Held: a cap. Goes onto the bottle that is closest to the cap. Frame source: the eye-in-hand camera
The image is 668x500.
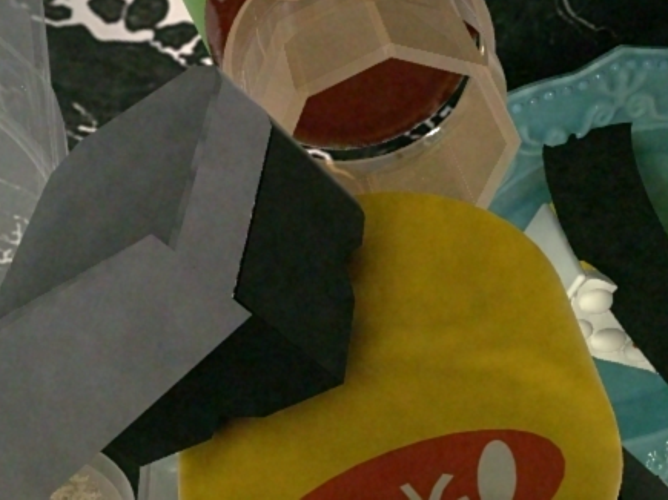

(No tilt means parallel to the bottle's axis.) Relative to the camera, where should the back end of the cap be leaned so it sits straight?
Away from the camera
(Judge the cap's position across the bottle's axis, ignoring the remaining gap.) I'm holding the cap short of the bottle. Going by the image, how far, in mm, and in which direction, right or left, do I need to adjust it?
6 mm, right
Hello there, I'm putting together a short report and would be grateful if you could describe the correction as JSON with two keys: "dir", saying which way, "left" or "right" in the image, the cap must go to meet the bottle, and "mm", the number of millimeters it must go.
{"dir": "right", "mm": 6}
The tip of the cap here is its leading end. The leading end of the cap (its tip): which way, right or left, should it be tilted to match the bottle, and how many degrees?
Left, 4°
